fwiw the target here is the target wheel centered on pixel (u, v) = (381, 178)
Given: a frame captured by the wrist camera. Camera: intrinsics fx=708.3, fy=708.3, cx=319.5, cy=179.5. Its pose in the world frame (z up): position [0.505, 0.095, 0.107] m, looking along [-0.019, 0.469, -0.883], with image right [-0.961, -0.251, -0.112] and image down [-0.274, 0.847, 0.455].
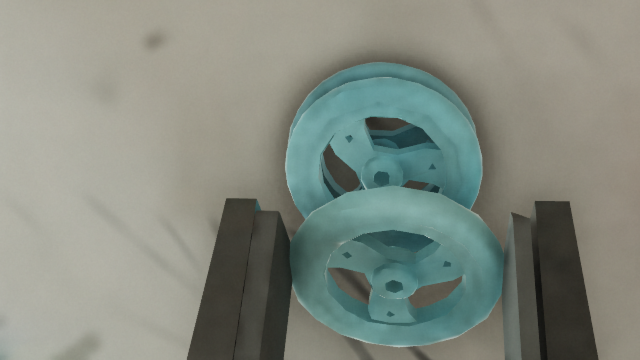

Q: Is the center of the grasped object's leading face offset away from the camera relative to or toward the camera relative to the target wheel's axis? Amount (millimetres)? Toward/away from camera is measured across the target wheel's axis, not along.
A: away, 7 mm
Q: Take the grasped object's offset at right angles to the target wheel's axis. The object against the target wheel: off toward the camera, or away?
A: away
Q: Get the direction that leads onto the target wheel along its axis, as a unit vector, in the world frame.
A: [0.00, 0.00, -1.00]
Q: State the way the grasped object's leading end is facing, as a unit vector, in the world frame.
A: [0.05, -0.23, -0.97]
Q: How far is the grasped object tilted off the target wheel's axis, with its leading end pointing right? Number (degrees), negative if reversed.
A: 0.5
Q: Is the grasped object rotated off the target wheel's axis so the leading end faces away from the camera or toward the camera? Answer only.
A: toward
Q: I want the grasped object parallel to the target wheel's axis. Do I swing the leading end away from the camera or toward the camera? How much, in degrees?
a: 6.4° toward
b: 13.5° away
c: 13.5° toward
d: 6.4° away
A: b
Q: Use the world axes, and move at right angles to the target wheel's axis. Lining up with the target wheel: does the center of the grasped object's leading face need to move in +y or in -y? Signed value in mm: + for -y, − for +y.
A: 6
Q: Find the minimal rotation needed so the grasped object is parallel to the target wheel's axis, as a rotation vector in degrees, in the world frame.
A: [13, 3, 0]
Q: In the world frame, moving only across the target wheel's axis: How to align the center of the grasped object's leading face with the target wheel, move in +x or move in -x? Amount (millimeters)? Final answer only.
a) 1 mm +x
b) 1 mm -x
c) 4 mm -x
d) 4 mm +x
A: d
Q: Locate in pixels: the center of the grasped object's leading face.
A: x=395, y=260
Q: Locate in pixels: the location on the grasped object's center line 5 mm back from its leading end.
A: x=394, y=286
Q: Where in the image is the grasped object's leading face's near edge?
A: x=400, y=180
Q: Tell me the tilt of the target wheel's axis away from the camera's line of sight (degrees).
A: 27.1°
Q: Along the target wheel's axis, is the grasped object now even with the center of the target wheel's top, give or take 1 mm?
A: no
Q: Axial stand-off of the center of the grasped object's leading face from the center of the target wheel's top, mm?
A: 11 mm
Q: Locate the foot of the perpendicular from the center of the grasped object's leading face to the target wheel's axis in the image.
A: x=379, y=215
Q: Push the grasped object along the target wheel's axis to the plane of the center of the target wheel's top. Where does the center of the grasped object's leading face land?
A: x=396, y=220
